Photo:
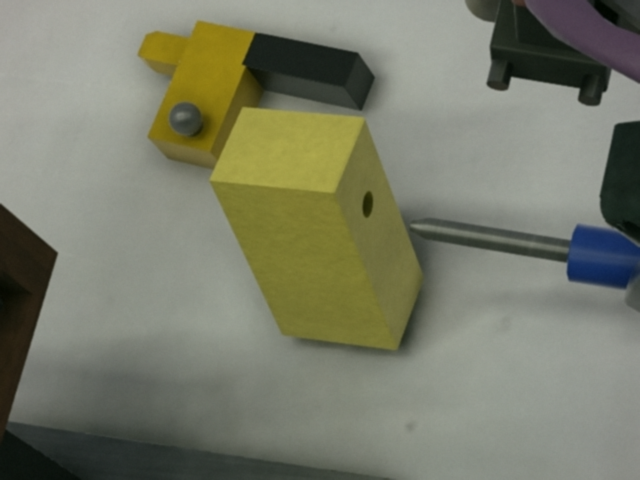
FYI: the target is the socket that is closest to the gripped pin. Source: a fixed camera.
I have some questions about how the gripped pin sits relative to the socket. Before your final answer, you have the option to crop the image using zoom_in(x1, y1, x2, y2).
zoom_in(270, 110, 470, 310)
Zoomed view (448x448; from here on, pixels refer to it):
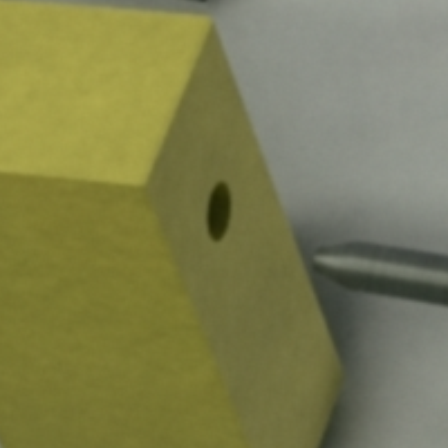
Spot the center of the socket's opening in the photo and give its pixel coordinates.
(219, 211)
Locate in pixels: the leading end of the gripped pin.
(314, 258)
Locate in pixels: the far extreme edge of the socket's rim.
(230, 212)
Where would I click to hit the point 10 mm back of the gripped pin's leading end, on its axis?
(396, 272)
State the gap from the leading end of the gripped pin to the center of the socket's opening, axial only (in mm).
13.6 mm
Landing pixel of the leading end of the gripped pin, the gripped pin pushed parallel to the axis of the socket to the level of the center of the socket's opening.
(207, 247)
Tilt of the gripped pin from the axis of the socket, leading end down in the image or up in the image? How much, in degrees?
up, 3°
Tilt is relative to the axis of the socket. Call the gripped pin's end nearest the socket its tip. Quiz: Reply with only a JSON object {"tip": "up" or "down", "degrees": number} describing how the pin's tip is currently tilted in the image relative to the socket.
{"tip": "up", "degrees": 3}
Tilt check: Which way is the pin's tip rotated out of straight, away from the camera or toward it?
The tip is rotated 8° toward the camera.
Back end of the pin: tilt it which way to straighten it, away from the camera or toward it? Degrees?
Toward the camera, 8°
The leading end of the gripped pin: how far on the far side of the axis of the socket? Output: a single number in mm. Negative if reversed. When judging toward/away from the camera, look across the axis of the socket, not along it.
-2.5
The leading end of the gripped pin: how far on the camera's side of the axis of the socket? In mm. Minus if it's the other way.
+2.5
